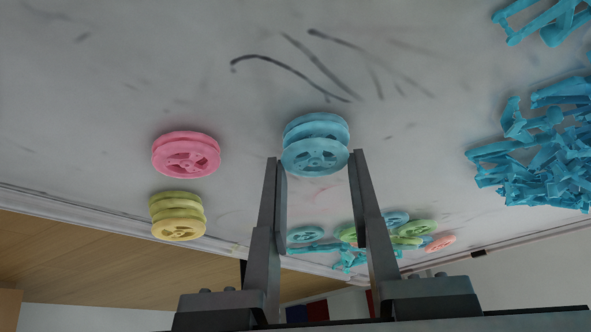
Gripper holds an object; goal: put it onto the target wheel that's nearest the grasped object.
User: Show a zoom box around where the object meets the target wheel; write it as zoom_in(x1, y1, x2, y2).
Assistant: zoom_in(250, 70, 390, 210)
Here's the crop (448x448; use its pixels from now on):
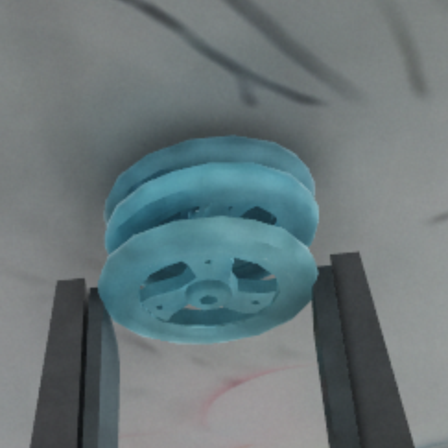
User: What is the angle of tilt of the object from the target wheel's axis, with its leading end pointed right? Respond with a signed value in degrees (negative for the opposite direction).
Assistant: 4.0
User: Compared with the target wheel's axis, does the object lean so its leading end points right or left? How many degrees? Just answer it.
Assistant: 4.0° right
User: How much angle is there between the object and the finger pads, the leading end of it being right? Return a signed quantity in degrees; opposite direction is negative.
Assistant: 0.1
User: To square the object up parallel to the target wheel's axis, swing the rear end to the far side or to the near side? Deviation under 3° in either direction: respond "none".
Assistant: none
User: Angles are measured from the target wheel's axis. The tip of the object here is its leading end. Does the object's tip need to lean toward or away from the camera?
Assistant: It needs to lean toward the camera.
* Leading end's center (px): (206, 269)
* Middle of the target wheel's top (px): (214, 246)
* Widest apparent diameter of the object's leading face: 213 px
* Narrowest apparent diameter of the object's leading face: 109 px
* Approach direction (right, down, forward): [-0.11, -0.88, 0.47]
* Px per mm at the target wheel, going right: 7.1
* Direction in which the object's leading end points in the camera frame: [-0.04, -0.87, 0.49]
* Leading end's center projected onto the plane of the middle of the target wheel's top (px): (203, 250)
